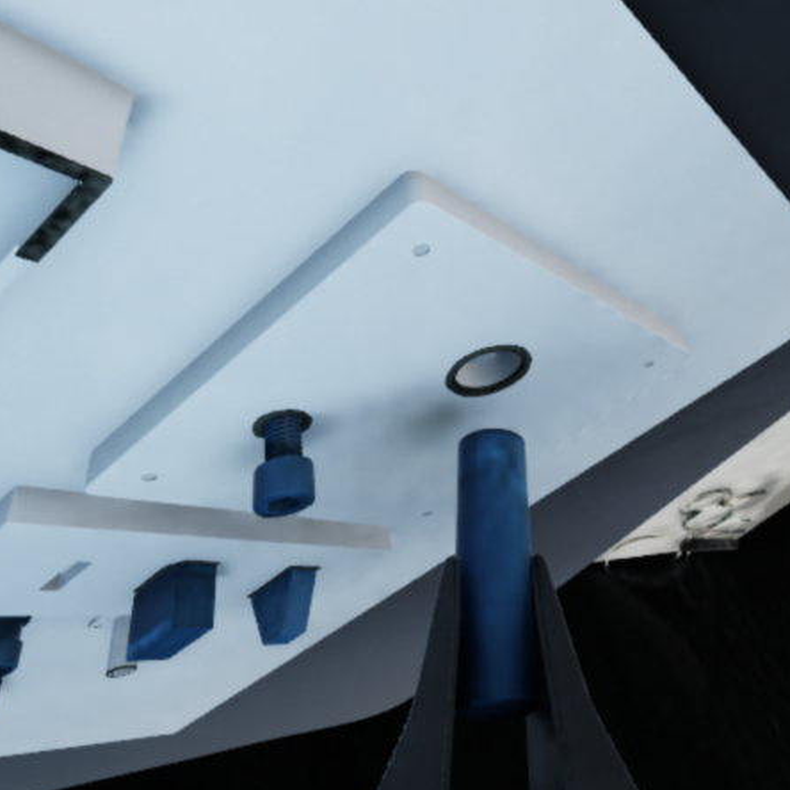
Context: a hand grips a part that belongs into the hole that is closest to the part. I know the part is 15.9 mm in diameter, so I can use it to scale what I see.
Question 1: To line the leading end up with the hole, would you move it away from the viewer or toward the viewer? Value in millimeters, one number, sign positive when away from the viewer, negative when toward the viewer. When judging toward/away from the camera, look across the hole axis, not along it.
-6.0
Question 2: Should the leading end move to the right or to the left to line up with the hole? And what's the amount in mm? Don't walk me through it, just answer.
4.0 mm right
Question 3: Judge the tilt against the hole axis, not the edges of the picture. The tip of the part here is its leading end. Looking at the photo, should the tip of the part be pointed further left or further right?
It should be pointed further left.
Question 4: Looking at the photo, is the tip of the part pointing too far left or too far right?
It's pointing too far right.
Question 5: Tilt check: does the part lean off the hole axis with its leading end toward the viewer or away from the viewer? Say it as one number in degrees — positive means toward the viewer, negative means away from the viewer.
-3
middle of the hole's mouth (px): (489, 371)
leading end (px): (491, 443)
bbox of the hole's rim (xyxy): [455, 351, 522, 390]
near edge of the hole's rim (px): (484, 353)
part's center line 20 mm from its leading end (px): (493, 534)
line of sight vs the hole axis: 61 degrees
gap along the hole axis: 14.9 mm
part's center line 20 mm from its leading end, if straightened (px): (514, 531)
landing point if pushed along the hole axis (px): (477, 387)
